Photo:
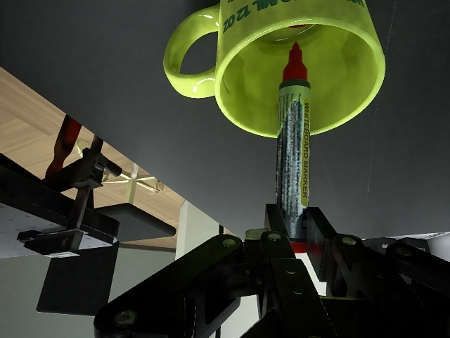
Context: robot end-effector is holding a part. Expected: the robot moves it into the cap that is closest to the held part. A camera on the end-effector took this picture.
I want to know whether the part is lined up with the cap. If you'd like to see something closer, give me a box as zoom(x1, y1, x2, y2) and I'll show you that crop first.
zoom(210, 0, 340, 130)
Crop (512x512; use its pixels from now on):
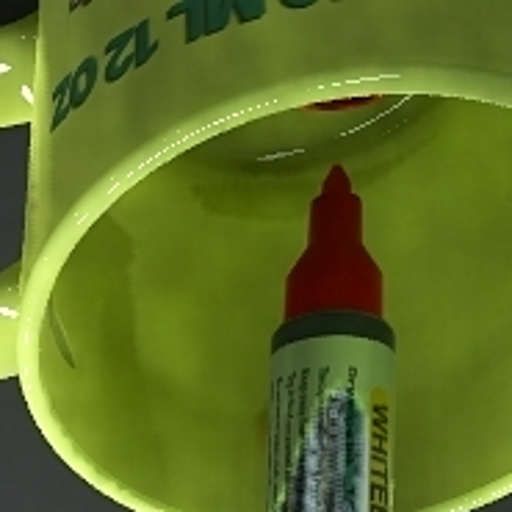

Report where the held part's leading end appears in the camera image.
(336,165)

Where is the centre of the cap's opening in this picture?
(338,86)

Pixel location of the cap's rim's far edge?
(337,107)

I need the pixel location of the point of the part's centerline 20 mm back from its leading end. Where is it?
(333,292)

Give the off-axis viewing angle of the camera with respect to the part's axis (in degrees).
59°

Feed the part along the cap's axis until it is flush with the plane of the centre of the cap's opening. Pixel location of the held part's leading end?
(339,72)

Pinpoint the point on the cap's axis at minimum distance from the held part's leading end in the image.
(335,177)

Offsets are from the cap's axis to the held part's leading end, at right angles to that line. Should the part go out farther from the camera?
Yes

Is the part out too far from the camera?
No

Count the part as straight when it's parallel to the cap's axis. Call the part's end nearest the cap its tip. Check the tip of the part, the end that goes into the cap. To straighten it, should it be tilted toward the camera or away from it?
Toward the camera

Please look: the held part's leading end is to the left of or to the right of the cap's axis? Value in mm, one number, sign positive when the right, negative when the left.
0.1

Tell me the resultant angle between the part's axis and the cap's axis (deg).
11°
